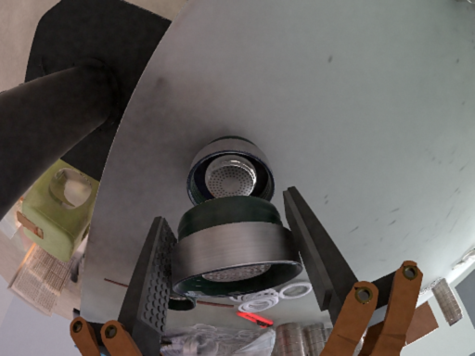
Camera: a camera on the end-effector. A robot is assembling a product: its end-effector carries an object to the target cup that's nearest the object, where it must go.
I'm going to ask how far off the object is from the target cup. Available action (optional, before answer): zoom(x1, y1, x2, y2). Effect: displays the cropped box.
zoom(140, 110, 360, 330)
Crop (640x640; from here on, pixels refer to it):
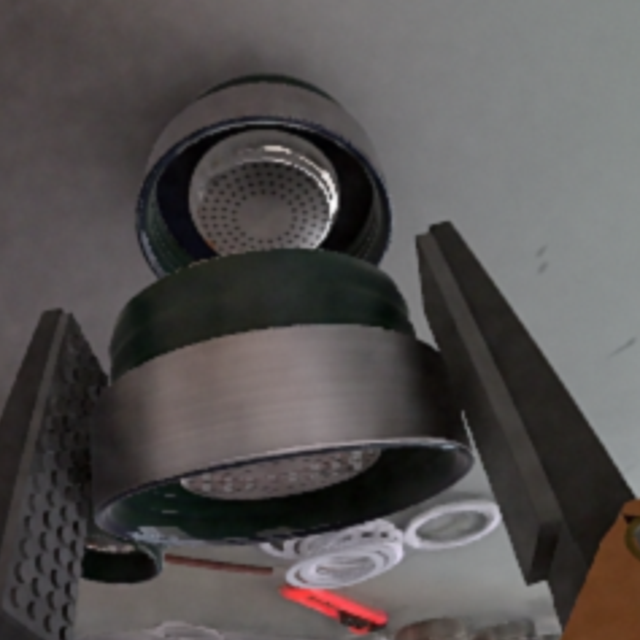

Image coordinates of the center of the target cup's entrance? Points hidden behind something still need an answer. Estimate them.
[264, 232]

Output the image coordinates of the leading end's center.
[259, 333]

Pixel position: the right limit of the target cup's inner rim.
[387, 233]

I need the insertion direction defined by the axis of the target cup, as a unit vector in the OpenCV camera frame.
[-0.02, -0.56, 0.83]

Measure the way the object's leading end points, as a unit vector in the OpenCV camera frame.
[-0.16, -0.75, 0.64]

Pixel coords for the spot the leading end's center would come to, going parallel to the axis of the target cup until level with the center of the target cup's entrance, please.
[260, 214]

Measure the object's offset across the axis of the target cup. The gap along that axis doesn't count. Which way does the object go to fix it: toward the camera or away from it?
Away from the camera, 5.9 mm.

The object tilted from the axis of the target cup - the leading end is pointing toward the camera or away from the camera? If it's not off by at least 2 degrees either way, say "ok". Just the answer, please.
Toward

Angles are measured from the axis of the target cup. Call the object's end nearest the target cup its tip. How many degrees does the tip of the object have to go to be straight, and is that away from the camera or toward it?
15.4°, away from the camera

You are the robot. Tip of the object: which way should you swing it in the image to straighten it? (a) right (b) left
a

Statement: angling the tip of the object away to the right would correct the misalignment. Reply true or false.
true
